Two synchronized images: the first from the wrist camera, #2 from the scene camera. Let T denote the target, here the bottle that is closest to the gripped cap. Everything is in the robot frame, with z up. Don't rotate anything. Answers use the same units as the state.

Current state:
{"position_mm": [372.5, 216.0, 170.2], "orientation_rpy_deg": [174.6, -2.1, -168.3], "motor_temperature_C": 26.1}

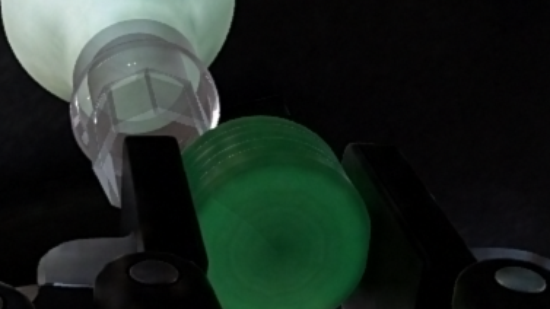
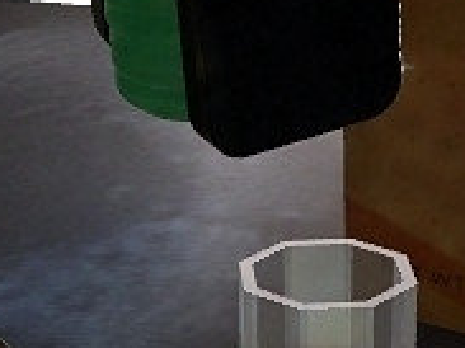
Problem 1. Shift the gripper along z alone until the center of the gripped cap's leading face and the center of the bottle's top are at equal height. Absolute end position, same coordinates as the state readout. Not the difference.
[372.5, 216.0, 149.8]
